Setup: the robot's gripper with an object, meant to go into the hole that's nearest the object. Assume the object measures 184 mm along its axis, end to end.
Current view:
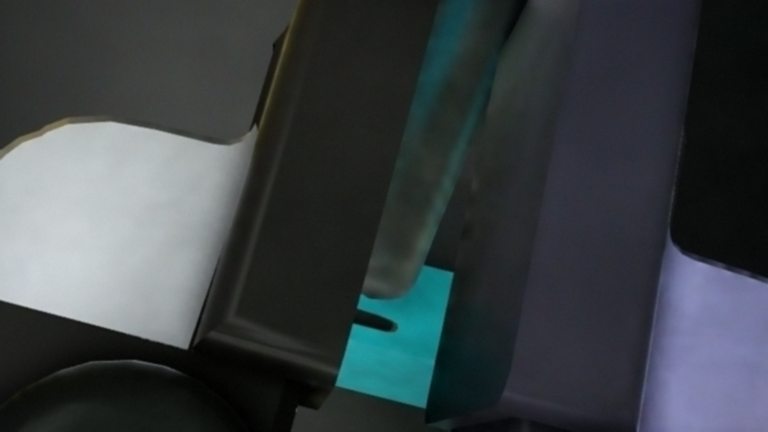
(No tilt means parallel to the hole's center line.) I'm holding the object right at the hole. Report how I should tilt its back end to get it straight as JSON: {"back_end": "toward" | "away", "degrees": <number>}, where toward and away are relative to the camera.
{"back_end": "away", "degrees": 5}

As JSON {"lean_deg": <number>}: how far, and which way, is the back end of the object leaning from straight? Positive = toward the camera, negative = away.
{"lean_deg": 5}

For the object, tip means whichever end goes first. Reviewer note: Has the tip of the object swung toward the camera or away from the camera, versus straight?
The tip has swung 5° away from the camera.

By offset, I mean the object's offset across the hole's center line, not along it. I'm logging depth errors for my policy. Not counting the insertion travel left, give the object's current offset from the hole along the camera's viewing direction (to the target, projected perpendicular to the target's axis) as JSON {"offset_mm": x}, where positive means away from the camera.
{"offset_mm": -2.3}

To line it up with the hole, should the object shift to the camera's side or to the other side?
the other side

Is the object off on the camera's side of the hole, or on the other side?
the camera's side
